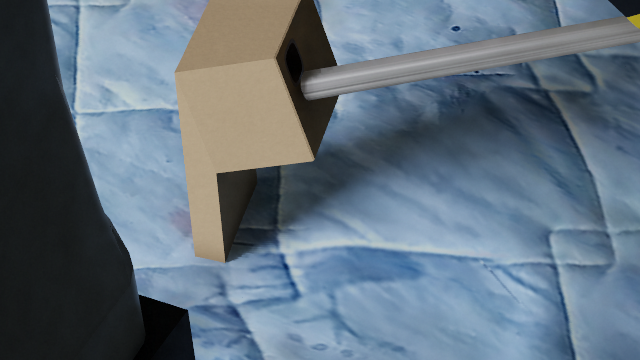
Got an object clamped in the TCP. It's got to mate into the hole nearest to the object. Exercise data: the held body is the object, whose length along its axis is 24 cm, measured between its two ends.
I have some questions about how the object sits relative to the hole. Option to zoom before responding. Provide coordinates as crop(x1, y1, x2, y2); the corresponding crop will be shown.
crop(260, 20, 400, 160)
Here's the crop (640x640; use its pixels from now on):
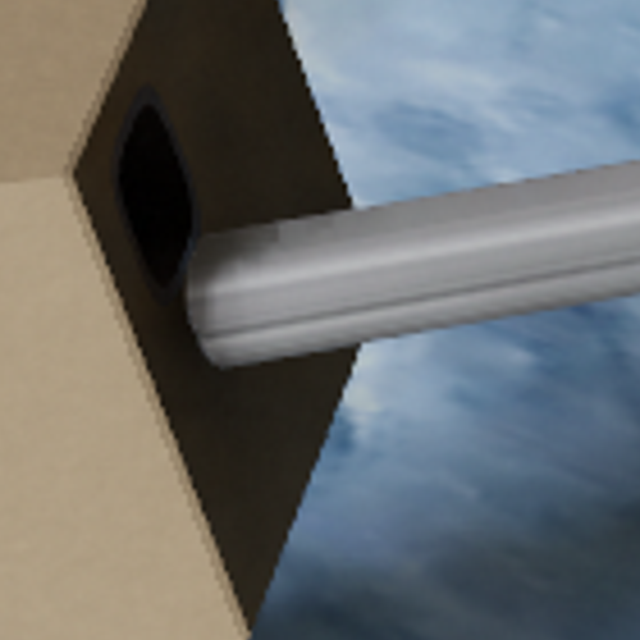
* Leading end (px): [202, 303]
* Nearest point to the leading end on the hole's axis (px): [177, 192]
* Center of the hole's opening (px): [155, 195]
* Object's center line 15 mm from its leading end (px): [430, 263]
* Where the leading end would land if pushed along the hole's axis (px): [180, 306]
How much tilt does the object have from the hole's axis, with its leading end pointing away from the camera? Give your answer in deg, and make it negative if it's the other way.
-2.3
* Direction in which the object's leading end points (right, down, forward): [-0.93, 0.15, 0.33]
